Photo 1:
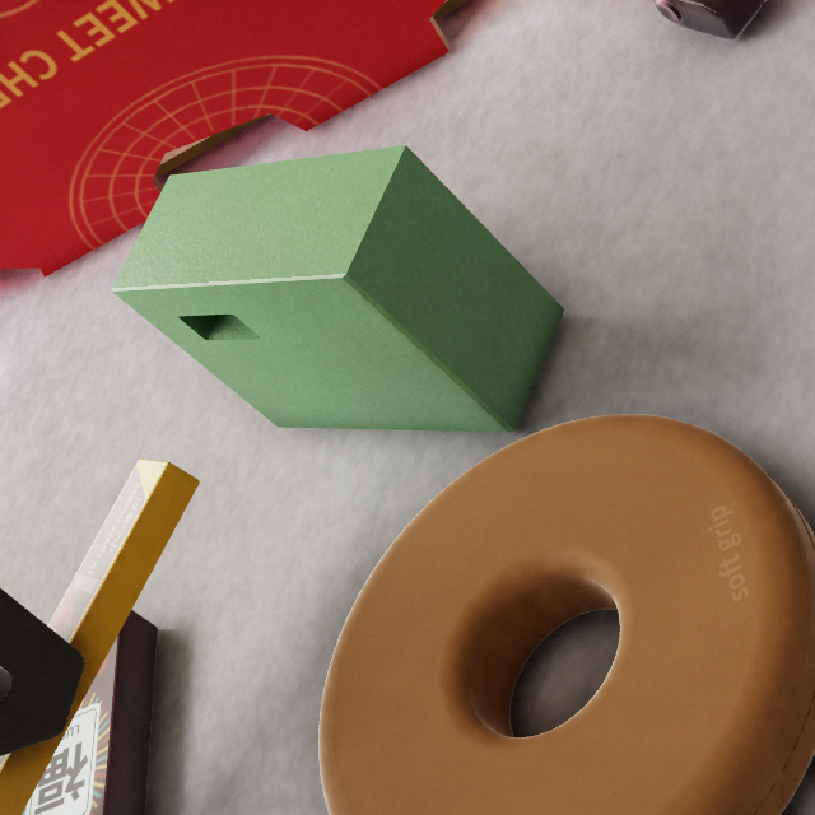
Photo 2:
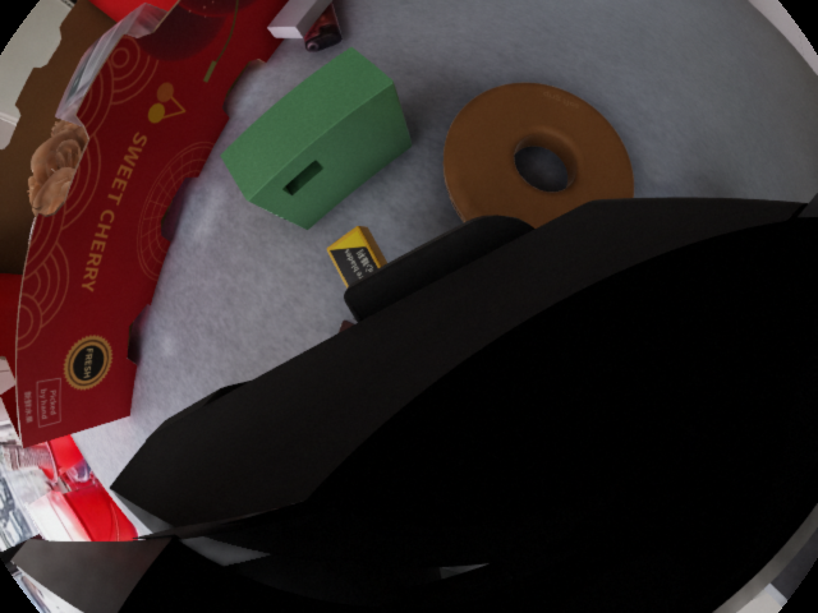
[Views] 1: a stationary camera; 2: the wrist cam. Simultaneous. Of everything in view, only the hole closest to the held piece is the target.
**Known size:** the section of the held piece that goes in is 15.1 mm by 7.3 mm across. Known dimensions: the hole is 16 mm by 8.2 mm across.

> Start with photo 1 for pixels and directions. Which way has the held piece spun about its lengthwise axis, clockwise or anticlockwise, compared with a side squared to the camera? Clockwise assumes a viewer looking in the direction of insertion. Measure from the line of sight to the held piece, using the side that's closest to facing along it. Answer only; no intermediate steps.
clockwise

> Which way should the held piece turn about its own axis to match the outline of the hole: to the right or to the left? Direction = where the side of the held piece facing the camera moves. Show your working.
Across its leading end, its midline runs from [153, 459] to [186, 478]
Matched to the hole, that would run from [156, 459] to [183, 477]
So it's rolled about 14° to the left
Answer: right

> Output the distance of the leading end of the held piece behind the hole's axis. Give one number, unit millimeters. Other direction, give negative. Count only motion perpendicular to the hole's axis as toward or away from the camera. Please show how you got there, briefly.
Photo 1: leading end at [170, 468], hole at [218, 327]
Photo 2: leading end at [346, 237], hole at [303, 178]
Let g be the gap along the axis, d the offset away from photo 1's camera, and s the offset to the right in photo 1
s ≈ 3.2 mm
In photo 1 it looks 26.8 mm out along the axis: 0.93 g + 0.37 d = 26.8
In photo 2 it looks -0.3 mm across the axis (right is positive): -0.74 d + 0.67 s = -0.3
Solving: g = 27.5 mm, d = 3.3 mm
Answer: +3.3

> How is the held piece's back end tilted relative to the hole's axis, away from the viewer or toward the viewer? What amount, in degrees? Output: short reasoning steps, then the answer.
If it were straight, the held piece would be seen about 73° from end-on
It's seen about 82° from end-on
Its back end leans 82 - 73 = 9° away from the viewer, so its leading end points toward the viewer
Answer: away, 9 deg
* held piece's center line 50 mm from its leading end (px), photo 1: [33, 719]
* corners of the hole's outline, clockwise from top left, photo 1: [176, 316], [232, 313], [261, 338], [205, 340]
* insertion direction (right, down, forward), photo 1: [0.37, -0.85, 0.37]
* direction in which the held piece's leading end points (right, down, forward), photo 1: [0.44, -0.87, 0.23]
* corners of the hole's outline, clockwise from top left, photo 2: [281, 189], [315, 159], [324, 168], [292, 196]
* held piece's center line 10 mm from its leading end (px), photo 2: [359, 261]
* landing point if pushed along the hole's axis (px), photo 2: [306, 184]
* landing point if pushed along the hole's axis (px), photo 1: [231, 341]
